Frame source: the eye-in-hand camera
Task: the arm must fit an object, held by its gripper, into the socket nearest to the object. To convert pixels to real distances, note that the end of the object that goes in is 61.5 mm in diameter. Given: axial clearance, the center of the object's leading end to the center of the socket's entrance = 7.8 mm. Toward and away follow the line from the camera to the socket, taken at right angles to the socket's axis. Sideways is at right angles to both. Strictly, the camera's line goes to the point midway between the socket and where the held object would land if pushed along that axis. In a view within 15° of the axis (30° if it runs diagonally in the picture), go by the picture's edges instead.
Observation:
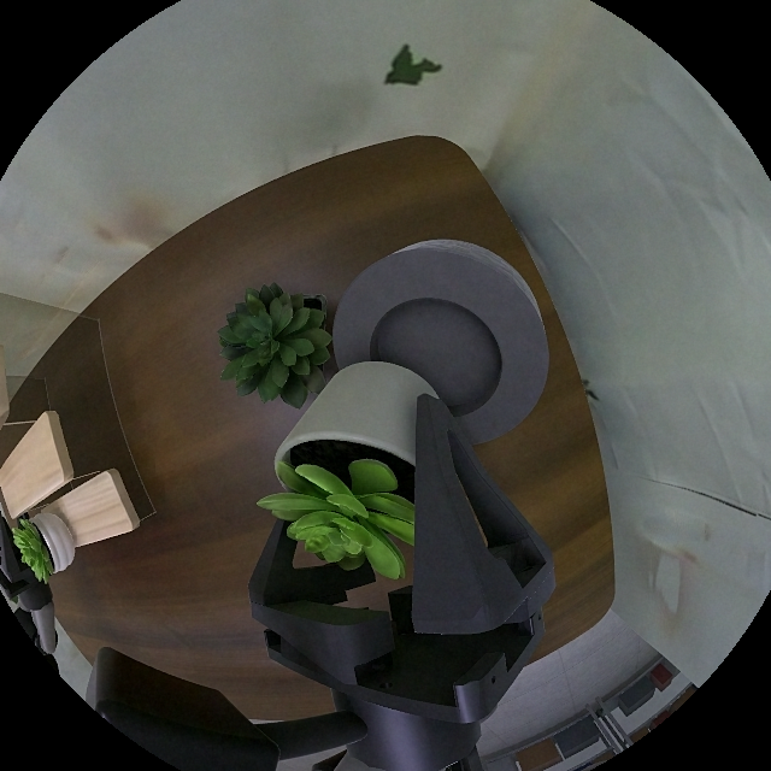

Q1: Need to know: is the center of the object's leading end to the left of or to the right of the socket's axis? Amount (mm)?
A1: left, 10.5 mm
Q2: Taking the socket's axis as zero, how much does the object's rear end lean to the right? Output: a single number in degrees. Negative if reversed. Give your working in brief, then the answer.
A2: Leading end at (382, 409)
50 mm back along its center line: (357, 494)
If it were straight, that would be at (336, 485)
The difference has a component of 22.6 px to the right
At about 2.56 px/mm, that's 22.6 / 2.56 = 8.8 mm
Its rear end leans asin(8.8 / 50) = 10° that way, so its leading end points to the left
Final answer: 10
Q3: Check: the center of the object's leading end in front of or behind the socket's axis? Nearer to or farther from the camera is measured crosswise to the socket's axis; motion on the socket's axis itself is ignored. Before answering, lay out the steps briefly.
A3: Leading end at (382, 409), socket at (433, 364)
Gap along the axis ≈ 7.8 mm
Pushed straight in, it lands at (388, 400)
Its miss has a component of 53.2 px away from the viewer
Scale that way ≈ 1.63 px/mm
Offset = 53.2 / 1.63 = 32.6 mm
Final answer: behind
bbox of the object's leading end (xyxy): [327, 360, 441, 448]
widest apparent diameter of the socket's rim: 136 px
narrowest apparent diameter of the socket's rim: 115 px
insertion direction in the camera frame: [0.36, -0.54, 0.76]
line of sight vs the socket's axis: 33 degrees
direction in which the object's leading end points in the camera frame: [0.19, -0.61, 0.77]
